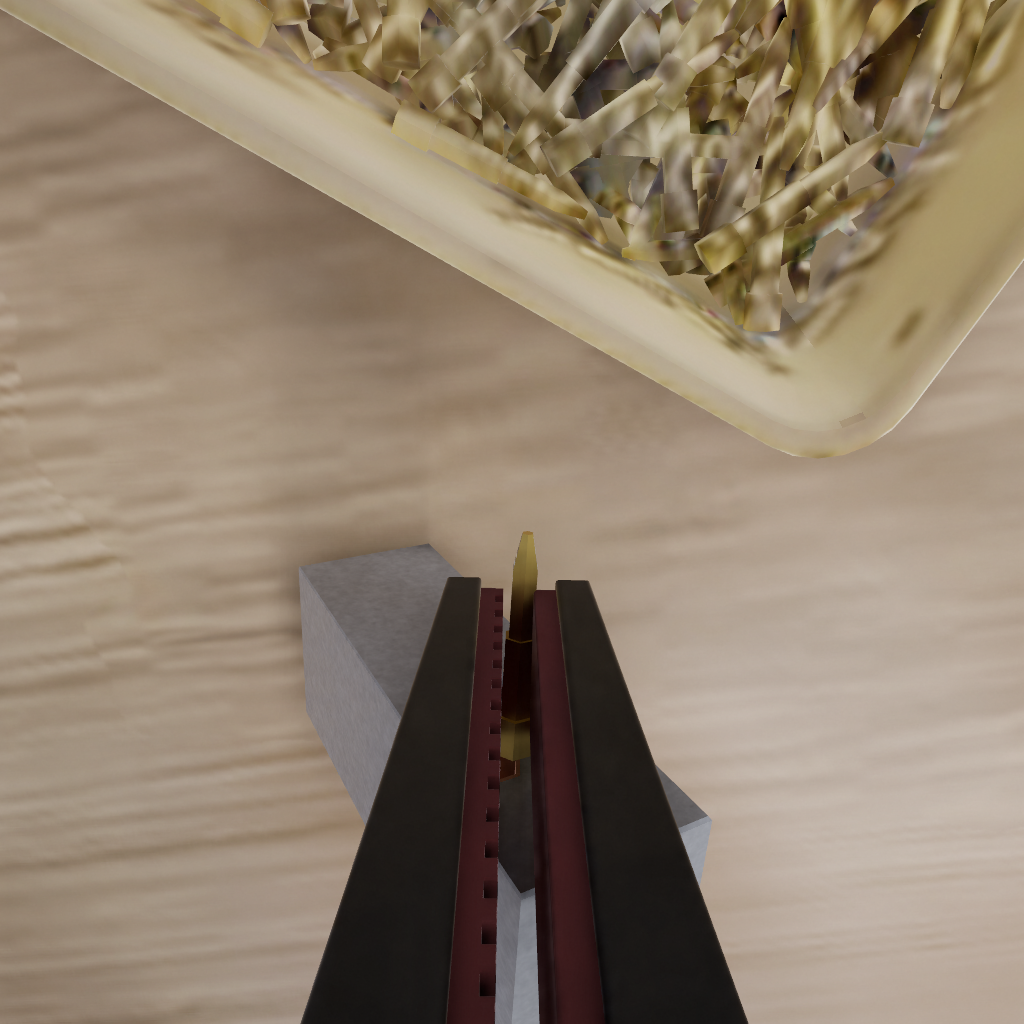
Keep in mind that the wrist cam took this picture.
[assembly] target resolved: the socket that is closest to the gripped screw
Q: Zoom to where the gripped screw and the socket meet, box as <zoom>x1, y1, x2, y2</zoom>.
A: <zoom>370, 580, 630, 840</zoom>
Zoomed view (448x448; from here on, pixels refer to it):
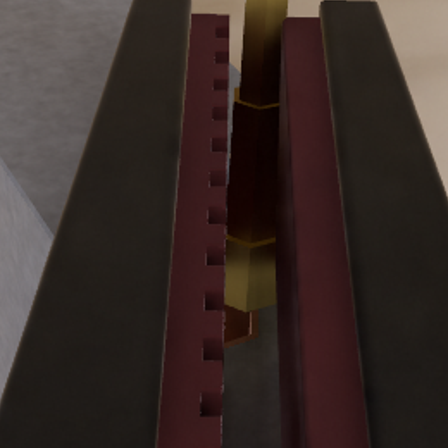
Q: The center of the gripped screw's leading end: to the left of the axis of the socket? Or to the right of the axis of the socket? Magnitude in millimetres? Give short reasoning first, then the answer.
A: Leading end at (246, 290), socket at (214, 317)
Gap along the axis ≈ 2.7 mm
Pushed straight in, it lands at (244, 316)
Its miss has a component of 30.5 px to the right
Scale that way ≈ 11.84 px/mm
Offset = 30.5 / 11.84 = 2.6 mm
=> right, 2.6 mm
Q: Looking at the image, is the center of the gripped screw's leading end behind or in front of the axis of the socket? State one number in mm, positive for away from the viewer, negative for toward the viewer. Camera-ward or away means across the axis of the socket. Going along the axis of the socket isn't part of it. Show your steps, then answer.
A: Leading end at (246, 290), socket at (214, 317)
Gap along the axis ≈ 2.7 mm
Pushed straight in, it lands at (244, 316)
Its miss has a component of 2.1 px away from the viewer
Scale that way ≈ 7.91 px/mm
Offset = 2.1 / 7.91 = 0.3 mm
=> +0.3
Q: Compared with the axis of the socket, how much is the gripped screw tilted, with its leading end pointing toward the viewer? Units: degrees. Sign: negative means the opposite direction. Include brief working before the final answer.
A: Leading end at (246, 290)
20 mm back along its center line: (261, 73)
If it were straight, that would be at (259, 84)
The difference has a component of 11.7 px away from the viewer
At about 6.51 px/mm, that's 11.7 / 6.51 = 1.8 mm
Its tail end leans asin(1.8 / 20) = 5° that way, so its leading end points toward the viewer
=> +5
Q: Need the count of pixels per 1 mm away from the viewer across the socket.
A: 7.9
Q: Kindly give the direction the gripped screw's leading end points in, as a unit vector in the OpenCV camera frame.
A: [-0.06, 0.95, 0.30]
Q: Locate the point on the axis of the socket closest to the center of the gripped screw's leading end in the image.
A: (215, 290)
